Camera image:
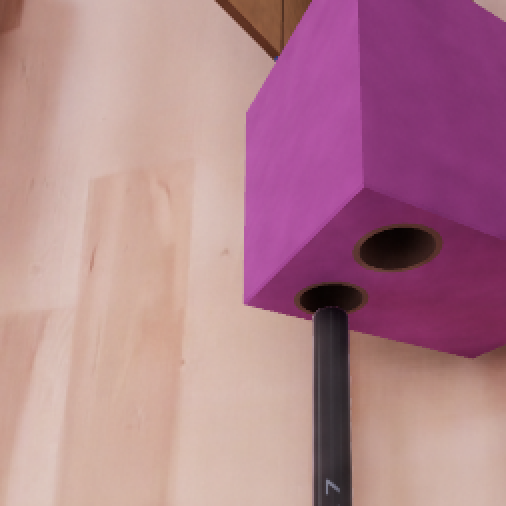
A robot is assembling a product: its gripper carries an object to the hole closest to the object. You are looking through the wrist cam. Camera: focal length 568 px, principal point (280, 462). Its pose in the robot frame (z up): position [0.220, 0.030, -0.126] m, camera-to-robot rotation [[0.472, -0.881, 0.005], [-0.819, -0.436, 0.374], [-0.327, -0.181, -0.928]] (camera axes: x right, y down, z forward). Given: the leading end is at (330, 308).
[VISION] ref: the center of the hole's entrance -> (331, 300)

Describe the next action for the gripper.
Move the object 3.2 mm away from the camera. Then guide it straight in.

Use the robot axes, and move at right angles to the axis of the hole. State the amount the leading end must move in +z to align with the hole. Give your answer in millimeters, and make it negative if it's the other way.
-3.1

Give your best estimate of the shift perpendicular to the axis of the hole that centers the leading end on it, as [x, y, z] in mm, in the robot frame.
[-0.3, 0.5, -3.1]

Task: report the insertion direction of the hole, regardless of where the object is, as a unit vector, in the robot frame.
[0.87, 0.50, 0.00]

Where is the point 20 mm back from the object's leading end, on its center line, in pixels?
(331, 406)

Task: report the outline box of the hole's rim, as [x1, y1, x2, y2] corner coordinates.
[299, 284, 363, 314]

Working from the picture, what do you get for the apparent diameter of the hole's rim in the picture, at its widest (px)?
63

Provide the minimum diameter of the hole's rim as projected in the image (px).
30

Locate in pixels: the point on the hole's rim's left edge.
(299, 301)

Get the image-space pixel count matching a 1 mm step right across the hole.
4.9

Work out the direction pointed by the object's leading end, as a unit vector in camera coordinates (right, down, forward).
[0.00, -0.99, 0.16]

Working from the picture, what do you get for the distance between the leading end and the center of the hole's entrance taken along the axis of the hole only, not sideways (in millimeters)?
3.4

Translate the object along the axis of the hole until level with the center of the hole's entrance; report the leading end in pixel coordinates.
(330, 292)

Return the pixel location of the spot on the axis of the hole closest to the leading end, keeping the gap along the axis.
(331, 315)

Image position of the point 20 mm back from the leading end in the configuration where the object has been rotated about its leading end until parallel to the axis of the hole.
(332, 405)
